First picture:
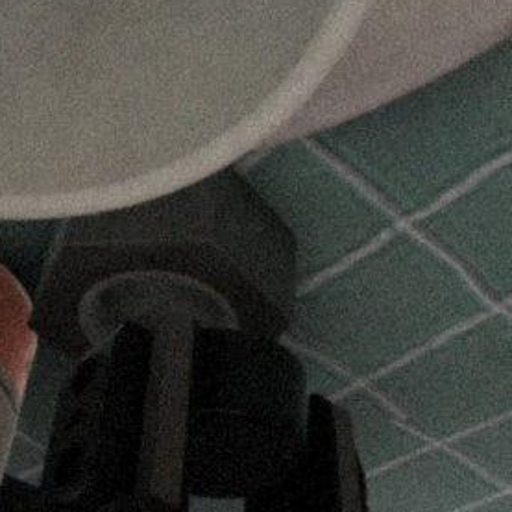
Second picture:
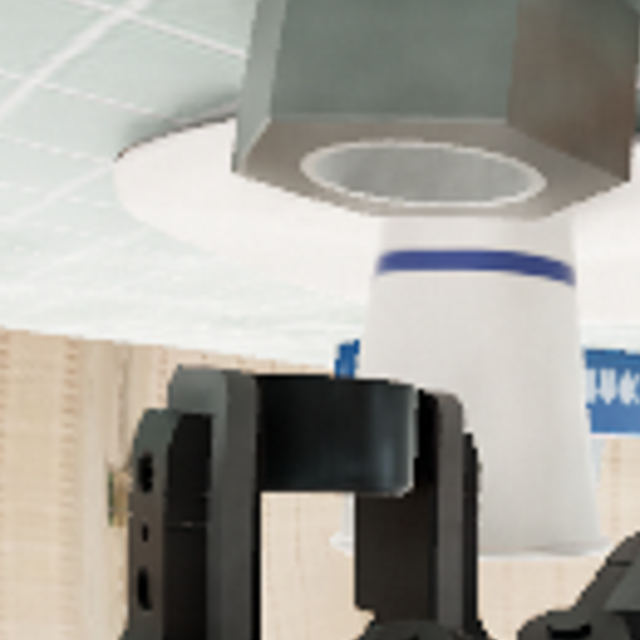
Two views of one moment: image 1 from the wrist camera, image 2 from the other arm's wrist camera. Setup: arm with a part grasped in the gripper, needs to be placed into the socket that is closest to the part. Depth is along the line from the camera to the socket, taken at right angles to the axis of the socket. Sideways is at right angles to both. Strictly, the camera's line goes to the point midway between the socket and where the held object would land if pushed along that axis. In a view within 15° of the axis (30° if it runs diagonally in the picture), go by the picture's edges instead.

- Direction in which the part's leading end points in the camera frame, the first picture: [0.05, -0.74, 0.67]
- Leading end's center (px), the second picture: x=319, y=381
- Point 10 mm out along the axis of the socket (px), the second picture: x=416, y=248
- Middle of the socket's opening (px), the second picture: x=422, y=177
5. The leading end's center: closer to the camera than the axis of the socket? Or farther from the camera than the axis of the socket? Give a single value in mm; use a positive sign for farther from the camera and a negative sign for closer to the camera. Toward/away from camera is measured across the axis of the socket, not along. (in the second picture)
21.1
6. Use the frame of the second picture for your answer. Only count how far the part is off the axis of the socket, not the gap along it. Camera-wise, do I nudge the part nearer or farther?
nearer
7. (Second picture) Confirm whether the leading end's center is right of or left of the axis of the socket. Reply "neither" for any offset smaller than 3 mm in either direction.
Left
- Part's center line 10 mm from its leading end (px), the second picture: x=318, y=448
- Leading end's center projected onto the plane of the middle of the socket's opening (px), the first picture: x=233, y=269
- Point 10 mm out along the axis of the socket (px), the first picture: x=153, y=361
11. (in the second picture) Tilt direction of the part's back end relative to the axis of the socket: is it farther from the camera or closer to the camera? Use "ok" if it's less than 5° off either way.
ok
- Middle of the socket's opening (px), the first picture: x=158, y=324
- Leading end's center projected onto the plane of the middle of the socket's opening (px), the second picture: x=331, y=203
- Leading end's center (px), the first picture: x=224, y=379
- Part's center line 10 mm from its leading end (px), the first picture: x=219, y=427
